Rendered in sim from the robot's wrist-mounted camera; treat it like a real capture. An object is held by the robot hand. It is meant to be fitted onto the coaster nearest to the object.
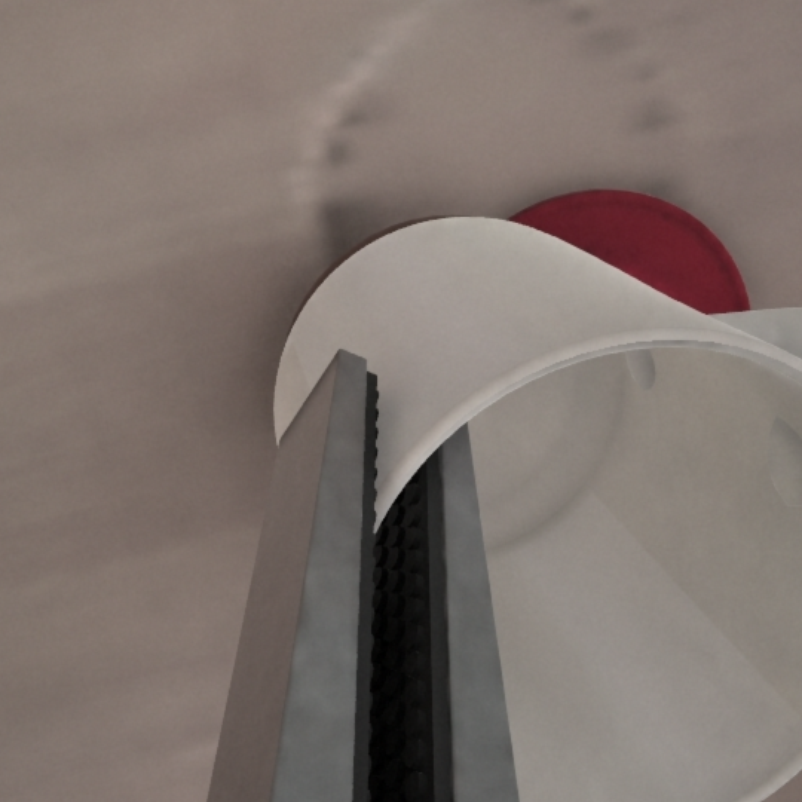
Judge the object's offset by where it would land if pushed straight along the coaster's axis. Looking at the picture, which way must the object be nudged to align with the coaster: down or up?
Down
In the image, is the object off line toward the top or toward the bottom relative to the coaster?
Toward the top
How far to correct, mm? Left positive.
-43 mm
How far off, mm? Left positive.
43 mm
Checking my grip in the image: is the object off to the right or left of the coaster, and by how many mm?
Left, 43 mm
